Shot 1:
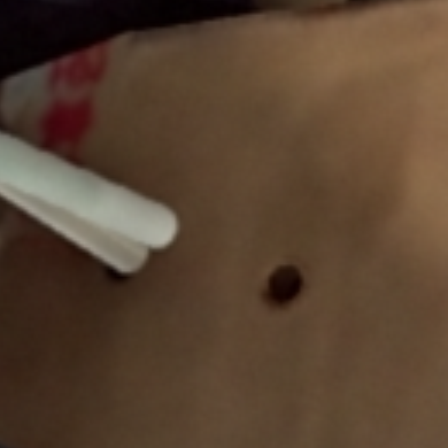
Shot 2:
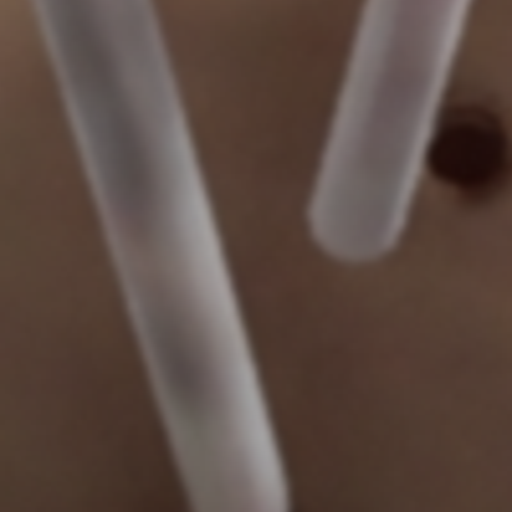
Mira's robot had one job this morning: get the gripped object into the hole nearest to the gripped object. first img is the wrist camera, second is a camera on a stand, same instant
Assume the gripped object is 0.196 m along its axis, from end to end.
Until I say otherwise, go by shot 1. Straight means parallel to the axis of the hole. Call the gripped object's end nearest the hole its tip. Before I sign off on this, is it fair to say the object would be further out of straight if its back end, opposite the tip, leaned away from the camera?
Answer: No
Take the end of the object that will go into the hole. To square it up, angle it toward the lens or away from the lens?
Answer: Toward the lens
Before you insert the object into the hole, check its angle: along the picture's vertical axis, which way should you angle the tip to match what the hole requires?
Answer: Down
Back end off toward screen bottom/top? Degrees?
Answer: Toward screen bottom, 3°
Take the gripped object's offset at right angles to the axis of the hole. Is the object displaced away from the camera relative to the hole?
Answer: Yes
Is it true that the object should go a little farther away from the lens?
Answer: No
